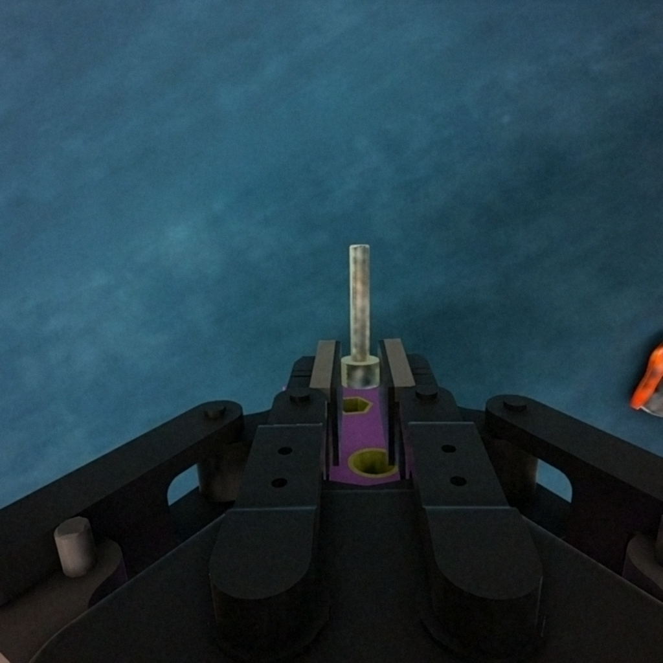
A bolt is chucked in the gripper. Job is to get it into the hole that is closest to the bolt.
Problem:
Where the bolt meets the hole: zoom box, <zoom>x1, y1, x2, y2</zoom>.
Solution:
<zoom>230, 210, 580, 560</zoom>
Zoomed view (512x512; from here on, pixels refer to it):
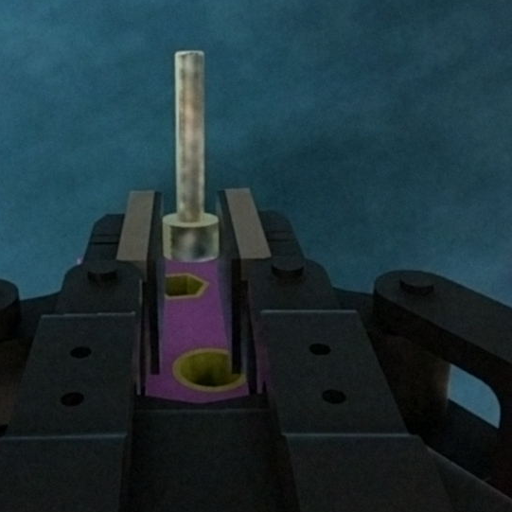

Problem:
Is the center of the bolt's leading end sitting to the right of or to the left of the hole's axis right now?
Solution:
left

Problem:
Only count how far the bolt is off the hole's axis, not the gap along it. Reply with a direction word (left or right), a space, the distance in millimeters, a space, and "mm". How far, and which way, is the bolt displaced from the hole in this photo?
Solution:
left 4 mm

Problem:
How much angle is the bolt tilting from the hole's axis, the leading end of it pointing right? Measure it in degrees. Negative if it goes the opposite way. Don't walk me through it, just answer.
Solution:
0

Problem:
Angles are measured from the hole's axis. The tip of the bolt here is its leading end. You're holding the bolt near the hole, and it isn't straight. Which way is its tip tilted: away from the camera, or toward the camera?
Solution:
toward

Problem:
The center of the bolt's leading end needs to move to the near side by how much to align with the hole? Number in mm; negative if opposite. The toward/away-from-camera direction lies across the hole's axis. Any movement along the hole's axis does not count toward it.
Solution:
-5

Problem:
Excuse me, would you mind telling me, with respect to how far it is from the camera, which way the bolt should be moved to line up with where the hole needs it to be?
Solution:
Farther from the camera
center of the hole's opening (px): [211, 368]
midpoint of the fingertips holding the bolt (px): [190, 246]
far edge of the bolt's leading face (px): [191, 245]
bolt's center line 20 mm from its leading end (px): [190, 159]
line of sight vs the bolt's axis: 72 deg
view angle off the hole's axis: 58 deg
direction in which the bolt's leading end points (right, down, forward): [0.02, 0.98, 0.20]
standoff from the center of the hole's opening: 31 mm
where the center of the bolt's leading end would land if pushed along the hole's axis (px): [191, 381]
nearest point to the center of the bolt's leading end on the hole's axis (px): [211, 244]
